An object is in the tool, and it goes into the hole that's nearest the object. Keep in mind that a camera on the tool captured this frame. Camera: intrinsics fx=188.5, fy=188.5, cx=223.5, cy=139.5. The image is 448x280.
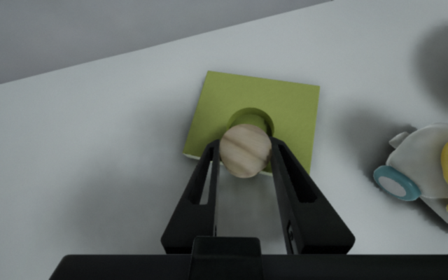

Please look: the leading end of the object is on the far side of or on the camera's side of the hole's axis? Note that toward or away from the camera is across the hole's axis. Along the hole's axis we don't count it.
Camera's side

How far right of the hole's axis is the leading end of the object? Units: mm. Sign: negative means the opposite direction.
-4.3

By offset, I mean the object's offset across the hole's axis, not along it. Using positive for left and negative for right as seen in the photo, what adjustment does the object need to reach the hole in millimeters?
-4.3 mm
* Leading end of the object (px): (243, 155)
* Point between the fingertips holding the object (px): (244, 143)
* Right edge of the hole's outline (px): (274, 129)
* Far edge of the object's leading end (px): (244, 133)
